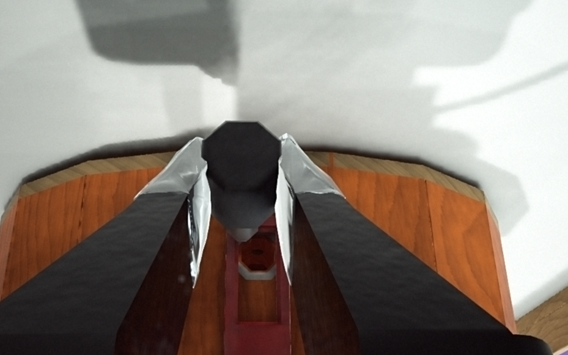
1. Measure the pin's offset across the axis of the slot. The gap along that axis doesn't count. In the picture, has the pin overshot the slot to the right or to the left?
It has overshot to the left.

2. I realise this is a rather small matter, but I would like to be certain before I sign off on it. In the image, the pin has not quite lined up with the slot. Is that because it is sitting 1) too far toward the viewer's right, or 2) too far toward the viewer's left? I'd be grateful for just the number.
2

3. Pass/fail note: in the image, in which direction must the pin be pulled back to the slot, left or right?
Right

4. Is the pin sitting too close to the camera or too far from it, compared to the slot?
Too far
